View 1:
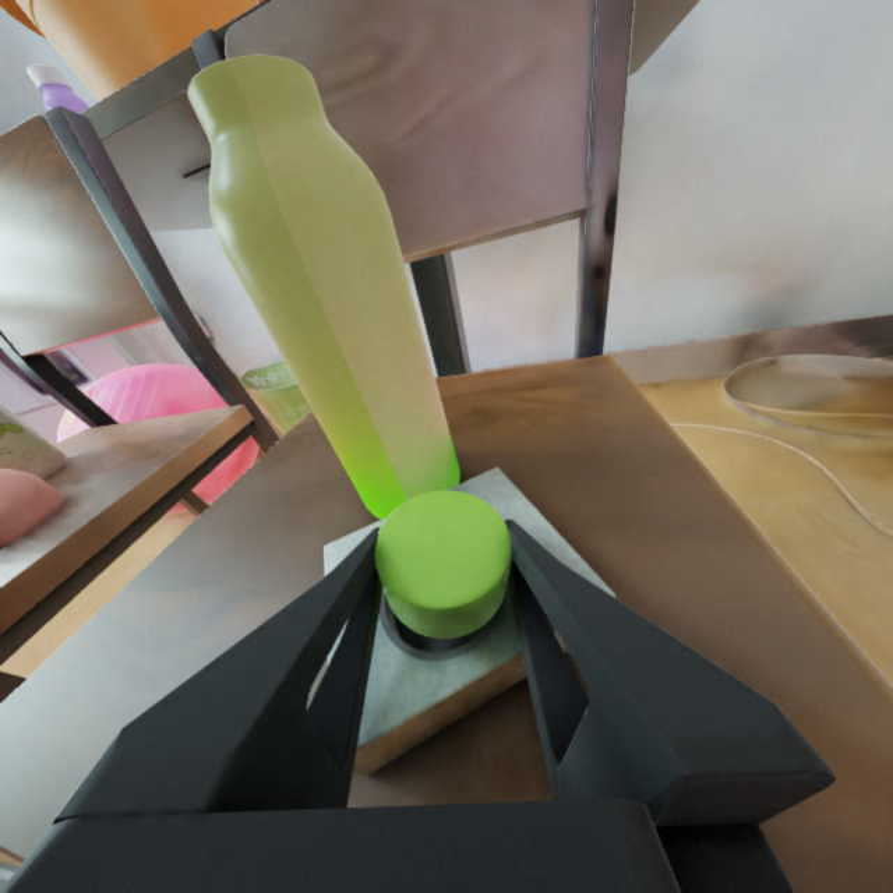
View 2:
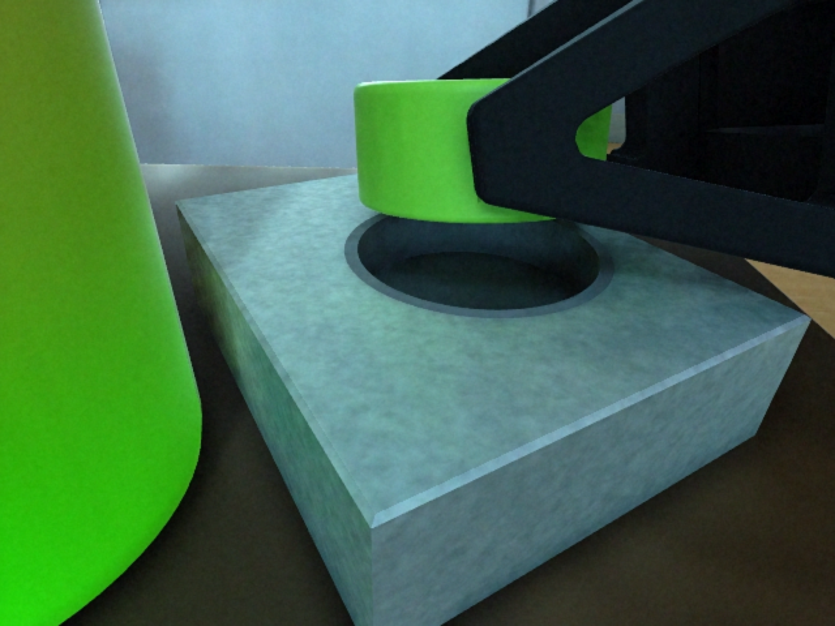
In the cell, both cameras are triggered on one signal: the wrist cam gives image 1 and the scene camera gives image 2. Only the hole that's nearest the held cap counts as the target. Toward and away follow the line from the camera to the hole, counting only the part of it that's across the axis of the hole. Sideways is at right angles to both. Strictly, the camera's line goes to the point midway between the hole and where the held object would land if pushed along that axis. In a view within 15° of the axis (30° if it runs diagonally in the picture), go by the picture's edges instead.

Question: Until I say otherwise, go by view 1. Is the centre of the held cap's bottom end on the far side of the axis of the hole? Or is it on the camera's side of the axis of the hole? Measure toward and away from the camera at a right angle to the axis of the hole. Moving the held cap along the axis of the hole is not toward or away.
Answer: Camera's side
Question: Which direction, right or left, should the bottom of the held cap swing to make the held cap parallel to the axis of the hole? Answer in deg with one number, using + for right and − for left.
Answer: +9
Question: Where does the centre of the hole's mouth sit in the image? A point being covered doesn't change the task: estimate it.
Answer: (440, 582)
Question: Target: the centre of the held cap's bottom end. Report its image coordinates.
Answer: (445, 571)
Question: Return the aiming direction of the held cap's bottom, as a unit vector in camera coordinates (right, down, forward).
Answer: [0.04, 0.81, 0.59]
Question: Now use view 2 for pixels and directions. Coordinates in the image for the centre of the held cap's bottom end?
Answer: (477, 198)
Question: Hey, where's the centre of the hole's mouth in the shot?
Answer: (477, 247)
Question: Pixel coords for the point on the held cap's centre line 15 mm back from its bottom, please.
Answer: (479, 120)
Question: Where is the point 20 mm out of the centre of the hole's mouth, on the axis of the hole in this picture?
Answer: (486, 150)
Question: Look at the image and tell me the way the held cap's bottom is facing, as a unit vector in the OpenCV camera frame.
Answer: [0.01, 0.93, 0.38]
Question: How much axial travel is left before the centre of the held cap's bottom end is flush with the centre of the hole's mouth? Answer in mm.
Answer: 9.2 mm
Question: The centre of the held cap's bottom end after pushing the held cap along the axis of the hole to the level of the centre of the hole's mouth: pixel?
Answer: (473, 239)
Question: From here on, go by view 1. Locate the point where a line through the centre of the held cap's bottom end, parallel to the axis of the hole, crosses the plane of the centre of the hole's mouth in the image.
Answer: (450, 582)
